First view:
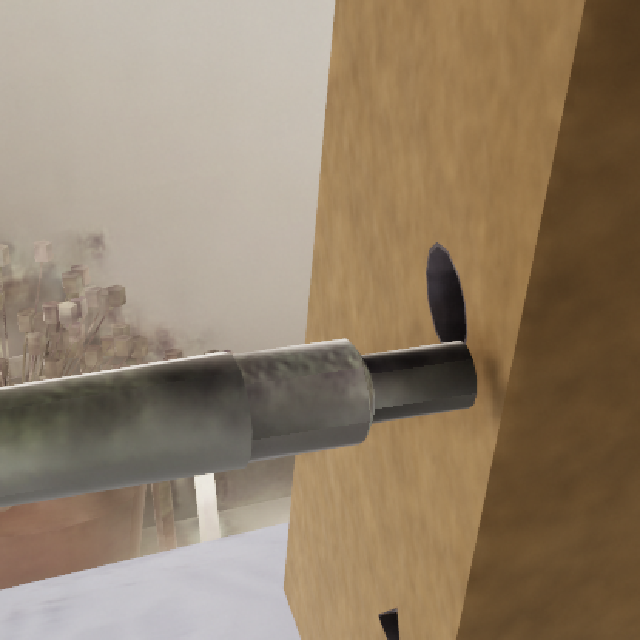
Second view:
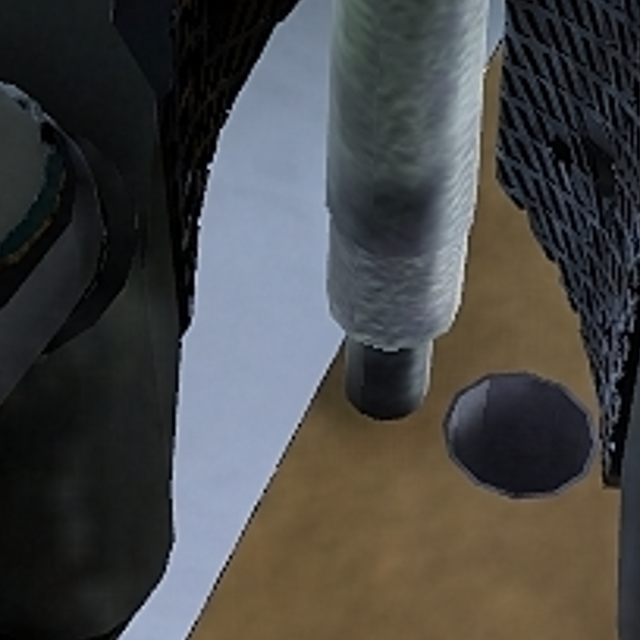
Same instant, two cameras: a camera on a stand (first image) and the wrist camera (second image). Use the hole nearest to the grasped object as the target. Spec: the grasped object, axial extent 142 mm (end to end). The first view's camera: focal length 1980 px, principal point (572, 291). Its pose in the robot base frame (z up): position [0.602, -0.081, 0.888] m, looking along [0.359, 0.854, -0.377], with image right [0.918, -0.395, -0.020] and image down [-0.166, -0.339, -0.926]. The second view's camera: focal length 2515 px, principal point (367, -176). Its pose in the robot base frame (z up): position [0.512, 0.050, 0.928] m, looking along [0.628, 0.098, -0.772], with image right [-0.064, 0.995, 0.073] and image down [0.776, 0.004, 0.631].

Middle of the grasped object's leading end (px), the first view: (464, 374)
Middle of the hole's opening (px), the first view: (446, 302)
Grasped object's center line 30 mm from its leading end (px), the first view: (123, 425)
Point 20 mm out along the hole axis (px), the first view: (232, 340)
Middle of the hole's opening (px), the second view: (520, 434)
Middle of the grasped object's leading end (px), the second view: (385, 385)
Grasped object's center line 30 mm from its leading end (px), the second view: (408, 104)
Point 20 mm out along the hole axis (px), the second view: (551, 244)
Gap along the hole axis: 1.9 mm
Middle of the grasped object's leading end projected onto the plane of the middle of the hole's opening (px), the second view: (383, 402)
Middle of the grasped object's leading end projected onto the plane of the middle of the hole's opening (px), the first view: (484, 370)

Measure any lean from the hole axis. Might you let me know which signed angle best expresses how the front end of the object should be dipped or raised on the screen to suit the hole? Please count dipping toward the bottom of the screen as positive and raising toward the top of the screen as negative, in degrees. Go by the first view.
-2°

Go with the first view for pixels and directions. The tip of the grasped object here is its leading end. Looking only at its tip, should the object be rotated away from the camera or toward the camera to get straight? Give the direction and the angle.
Toward the camera, 3°

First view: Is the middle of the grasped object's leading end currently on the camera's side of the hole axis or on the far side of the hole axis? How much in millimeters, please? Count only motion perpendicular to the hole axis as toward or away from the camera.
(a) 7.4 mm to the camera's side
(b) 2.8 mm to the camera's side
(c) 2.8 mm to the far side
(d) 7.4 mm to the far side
a

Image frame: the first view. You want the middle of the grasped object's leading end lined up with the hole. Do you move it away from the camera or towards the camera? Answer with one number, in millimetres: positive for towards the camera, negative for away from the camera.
-7.4

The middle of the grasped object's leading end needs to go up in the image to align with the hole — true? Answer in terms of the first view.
Yes

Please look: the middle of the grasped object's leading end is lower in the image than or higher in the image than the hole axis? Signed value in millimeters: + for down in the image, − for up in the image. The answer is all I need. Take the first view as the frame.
6.7
